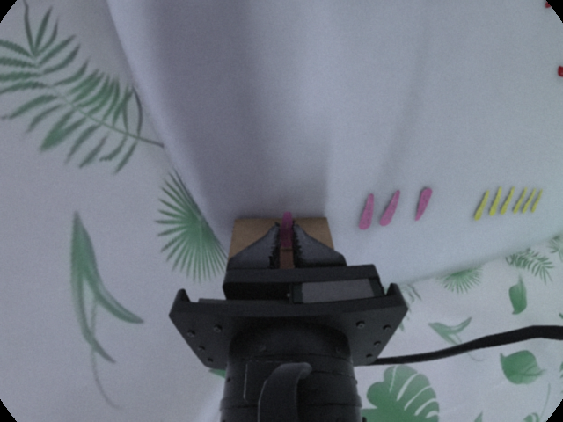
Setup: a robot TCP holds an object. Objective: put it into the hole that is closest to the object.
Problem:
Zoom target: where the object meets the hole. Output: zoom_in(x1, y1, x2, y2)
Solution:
zoom_in(240, 180, 340, 280)
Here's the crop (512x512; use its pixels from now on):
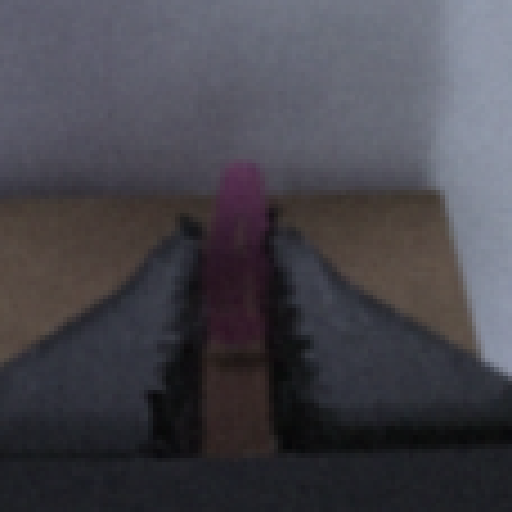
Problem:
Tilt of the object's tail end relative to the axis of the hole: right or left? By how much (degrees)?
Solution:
right, 1°
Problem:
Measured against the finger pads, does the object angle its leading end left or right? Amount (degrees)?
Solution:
left, 2°
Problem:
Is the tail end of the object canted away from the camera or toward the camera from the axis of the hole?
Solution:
toward
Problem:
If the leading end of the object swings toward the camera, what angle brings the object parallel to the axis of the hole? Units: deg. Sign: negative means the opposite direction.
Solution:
+10
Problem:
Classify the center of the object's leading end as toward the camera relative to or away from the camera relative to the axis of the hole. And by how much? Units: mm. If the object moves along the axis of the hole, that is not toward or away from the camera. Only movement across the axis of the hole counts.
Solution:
away, 2 mm
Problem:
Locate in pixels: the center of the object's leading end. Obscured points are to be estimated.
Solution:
[234, 343]
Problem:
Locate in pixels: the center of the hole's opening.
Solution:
[233, 361]
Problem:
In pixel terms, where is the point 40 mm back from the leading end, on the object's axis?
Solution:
[241, 193]
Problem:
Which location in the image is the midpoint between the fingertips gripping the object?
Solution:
[233, 257]
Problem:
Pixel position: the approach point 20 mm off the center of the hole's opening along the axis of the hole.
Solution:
[233, 276]
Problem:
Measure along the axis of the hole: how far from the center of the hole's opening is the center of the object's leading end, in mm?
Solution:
2 mm
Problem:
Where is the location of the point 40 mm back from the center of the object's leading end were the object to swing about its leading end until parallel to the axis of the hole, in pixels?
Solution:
[235, 155]
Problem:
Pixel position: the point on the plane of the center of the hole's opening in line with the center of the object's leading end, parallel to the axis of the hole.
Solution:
[234, 351]
